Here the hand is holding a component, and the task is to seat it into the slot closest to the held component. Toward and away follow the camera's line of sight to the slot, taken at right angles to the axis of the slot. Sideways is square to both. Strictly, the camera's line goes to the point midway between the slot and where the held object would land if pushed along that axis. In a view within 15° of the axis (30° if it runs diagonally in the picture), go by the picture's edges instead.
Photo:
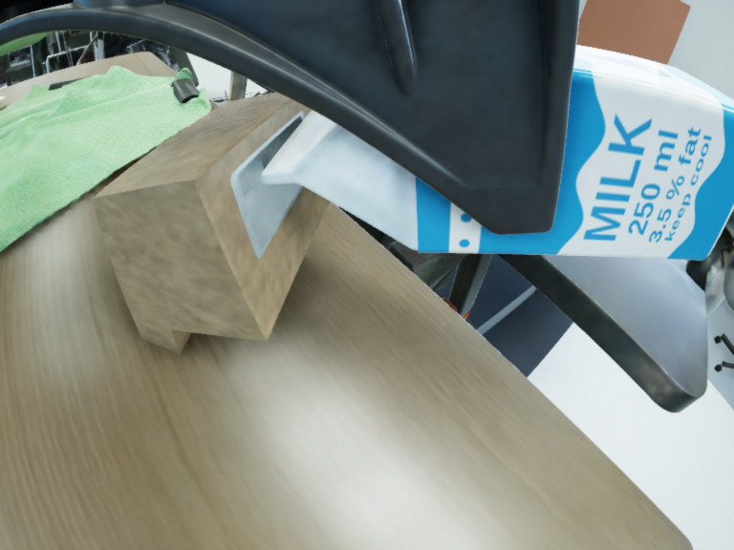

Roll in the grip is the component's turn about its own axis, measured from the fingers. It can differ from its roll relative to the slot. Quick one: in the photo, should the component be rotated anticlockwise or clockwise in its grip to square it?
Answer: It should be rotated clockwise in its grip.
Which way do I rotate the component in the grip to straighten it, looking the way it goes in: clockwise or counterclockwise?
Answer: clockwise
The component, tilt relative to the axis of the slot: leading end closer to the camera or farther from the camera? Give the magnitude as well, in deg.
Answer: 1° closer
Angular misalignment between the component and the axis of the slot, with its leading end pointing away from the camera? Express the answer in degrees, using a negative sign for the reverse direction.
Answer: -1
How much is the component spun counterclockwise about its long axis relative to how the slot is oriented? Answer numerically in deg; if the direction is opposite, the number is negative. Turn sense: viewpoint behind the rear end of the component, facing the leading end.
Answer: 4
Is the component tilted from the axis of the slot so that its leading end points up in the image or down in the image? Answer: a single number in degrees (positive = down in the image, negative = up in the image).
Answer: 0
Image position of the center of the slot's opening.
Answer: [282, 172]
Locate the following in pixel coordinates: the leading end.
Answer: [289, 140]
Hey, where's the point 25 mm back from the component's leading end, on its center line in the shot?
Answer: [394, 132]
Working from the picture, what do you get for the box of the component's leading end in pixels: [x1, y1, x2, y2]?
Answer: [258, 108, 311, 186]
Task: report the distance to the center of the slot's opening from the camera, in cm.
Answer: 8.6 cm
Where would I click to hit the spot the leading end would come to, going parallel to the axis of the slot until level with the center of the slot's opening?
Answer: [283, 141]
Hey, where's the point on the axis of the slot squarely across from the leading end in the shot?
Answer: [288, 171]
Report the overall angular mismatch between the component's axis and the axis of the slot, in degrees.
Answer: 1
